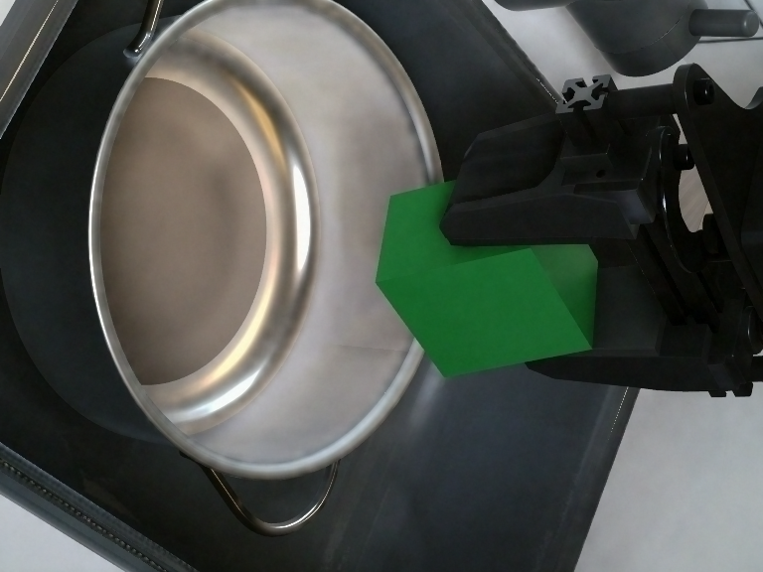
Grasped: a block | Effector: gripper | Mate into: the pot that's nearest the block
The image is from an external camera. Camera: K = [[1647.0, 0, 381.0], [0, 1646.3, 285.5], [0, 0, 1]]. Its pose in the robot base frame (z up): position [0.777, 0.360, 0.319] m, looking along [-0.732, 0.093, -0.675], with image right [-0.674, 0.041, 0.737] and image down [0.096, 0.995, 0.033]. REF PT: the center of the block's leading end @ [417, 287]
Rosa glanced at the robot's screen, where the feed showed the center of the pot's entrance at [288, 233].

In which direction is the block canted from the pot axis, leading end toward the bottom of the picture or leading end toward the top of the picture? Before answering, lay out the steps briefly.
Leading end at [417, 287]
30 mm back along its center line: [535, 261]
If it were straight, that would be at [518, 291]
The difference has a component of 30.5 px toward the top of the picture
At about 4.43 px/mm, that's 30.5 / 4.43 = 6.9 mm
Its back end leans asin(6.9 / 30) = 13° that way, so its leading end points toward the bottom of the picture
Answer: down
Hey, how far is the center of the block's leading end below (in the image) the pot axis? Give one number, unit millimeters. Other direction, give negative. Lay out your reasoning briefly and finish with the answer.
Leading end at [417, 287], pot at [288, 233]
Gap along the axis ≈ 36.4 mm
Pushed straight in, it lands at [308, 282]
Its miss has a component of 48.3 px toward the bottom of the picture
Scale that way ≈ 4.02 px/mm
Offset = 48.3 / 4.02 = 12.0 mm
Answer: 12.0
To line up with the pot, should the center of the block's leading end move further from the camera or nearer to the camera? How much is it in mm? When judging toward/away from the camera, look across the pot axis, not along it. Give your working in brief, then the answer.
Leading end at [417, 287], pot at [288, 233]
Gap along the axis ≈ 36.4 mm
Pushed straight in, it lands at [308, 282]
Its miss has a component of 21.4 px further from the camera
Scale that way ≈ 2.86 px/mm
Offset = 21.4 / 2.86 = 7.5 mm
Answer: nearer, 7.5 mm
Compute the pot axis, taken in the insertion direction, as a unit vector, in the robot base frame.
[0.00, 0.00, -1.00]
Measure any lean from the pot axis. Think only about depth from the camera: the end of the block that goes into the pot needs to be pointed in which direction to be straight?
Away from the camera
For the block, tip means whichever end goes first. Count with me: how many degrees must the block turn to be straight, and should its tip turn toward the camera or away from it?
17 degrees, away from the camera.
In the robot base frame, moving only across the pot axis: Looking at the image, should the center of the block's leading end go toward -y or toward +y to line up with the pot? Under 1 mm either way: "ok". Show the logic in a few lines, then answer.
Move toward the bottom of the picture ≈ -12.0 mm, along [0.11, 0.99, 0.00]
Move further from the camera ≈ -7.5 mm, along [-0.99, 0.11, 0.00]
y: -12.0 × 0.99 + -7.5 × 0.11 = -12.7 mm
Answer: -y
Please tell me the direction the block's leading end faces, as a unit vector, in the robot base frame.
[0.31, 0.20, -0.93]
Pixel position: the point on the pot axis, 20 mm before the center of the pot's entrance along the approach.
[346, 234]
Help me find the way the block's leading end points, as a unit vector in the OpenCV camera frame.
[-0.89, 0.20, 0.42]
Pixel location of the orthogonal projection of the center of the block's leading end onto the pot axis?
[397, 235]
